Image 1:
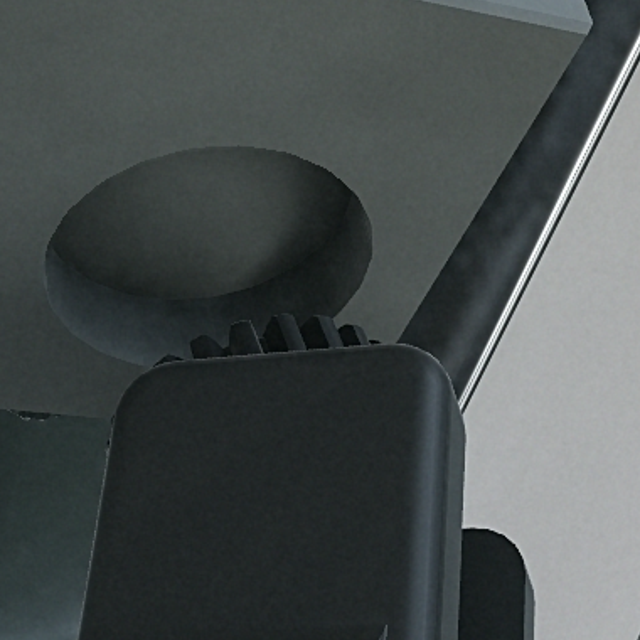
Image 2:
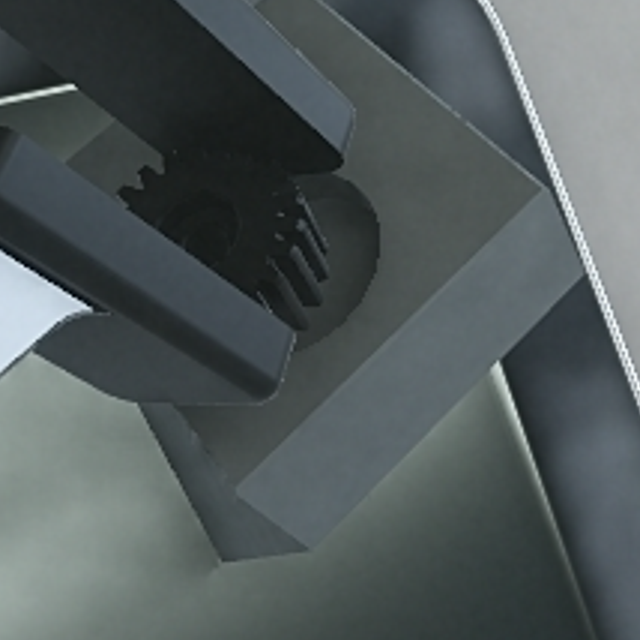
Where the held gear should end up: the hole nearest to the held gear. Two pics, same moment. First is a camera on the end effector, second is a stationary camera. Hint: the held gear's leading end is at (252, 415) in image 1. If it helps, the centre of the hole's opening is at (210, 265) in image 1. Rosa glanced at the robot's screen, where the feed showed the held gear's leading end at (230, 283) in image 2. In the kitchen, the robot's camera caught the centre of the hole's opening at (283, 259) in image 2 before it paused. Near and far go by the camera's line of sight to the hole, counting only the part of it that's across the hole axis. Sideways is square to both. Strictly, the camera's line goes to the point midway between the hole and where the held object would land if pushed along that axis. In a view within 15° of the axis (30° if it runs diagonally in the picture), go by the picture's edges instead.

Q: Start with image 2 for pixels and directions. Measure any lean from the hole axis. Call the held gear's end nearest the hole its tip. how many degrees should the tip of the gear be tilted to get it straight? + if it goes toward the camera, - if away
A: +6°

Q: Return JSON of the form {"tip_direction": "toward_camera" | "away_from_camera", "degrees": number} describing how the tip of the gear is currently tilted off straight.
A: {"tip_direction": "away_from_camera", "degrees": 6}

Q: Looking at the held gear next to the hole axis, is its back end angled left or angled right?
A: Right

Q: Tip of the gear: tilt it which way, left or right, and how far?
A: 5° to the right

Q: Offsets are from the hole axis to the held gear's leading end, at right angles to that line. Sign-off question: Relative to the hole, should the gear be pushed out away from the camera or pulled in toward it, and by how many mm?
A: Out away from the camera, 4 mm

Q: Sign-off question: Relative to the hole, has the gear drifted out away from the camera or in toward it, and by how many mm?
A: In toward the camera, 4 mm

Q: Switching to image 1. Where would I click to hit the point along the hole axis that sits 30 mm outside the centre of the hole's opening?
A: (275, 623)

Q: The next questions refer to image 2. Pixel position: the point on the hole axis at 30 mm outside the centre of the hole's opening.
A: (164, 118)

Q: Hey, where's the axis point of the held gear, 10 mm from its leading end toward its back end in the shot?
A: (201, 240)

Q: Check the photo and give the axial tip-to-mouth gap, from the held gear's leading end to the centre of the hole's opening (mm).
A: 9 mm

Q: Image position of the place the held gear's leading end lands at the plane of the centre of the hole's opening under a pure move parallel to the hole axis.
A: (262, 317)

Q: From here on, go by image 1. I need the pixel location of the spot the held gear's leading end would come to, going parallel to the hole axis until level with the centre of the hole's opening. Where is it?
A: (235, 323)

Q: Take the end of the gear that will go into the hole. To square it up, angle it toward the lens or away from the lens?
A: Toward the lens

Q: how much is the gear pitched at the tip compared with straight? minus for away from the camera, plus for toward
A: -2°
